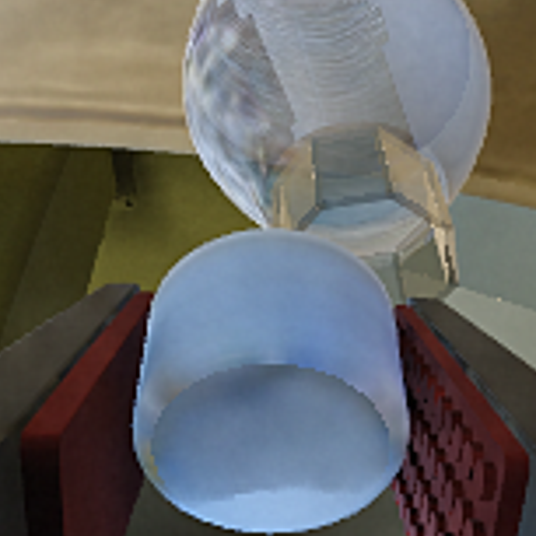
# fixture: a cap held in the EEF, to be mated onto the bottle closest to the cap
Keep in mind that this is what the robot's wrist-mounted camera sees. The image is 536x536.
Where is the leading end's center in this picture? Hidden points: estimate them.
[271, 330]
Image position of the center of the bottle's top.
[368, 270]
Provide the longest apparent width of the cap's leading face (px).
244
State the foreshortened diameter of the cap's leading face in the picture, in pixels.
193
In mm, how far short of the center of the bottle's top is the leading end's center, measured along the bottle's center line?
10.2 mm
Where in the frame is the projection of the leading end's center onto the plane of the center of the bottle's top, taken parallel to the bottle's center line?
[271, 282]
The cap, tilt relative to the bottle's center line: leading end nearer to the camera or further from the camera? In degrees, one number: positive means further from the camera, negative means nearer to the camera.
3
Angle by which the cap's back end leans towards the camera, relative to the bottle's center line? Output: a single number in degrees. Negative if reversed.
3
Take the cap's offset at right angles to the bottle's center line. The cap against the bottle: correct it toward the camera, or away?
toward the camera
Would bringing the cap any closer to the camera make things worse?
No
